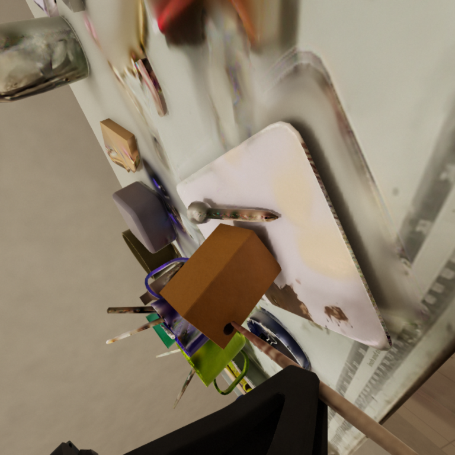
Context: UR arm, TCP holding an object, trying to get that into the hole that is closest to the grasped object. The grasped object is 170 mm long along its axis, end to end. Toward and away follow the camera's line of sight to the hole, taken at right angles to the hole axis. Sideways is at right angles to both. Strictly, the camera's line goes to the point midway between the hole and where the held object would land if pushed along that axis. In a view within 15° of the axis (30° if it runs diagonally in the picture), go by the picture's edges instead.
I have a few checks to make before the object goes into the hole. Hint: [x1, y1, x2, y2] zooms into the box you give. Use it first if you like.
[170, 260, 270, 360]
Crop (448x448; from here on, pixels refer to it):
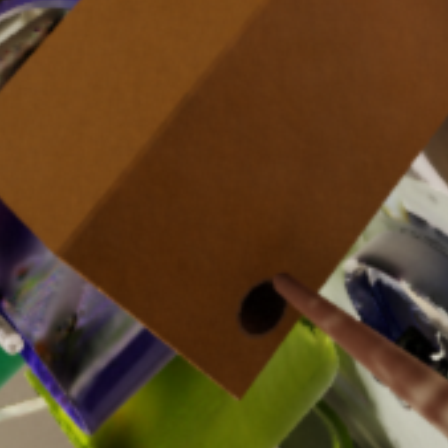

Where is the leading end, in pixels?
(277, 278)

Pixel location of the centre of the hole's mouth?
(263, 308)

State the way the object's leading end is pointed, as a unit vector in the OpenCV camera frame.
[-0.41, 0.00, 0.91]

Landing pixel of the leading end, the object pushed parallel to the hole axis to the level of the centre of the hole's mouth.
(272, 274)

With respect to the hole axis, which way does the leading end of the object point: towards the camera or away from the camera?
Away

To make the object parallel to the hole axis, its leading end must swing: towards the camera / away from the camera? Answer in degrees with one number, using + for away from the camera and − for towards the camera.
-12

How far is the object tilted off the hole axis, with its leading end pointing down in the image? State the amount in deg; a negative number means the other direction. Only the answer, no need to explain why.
0
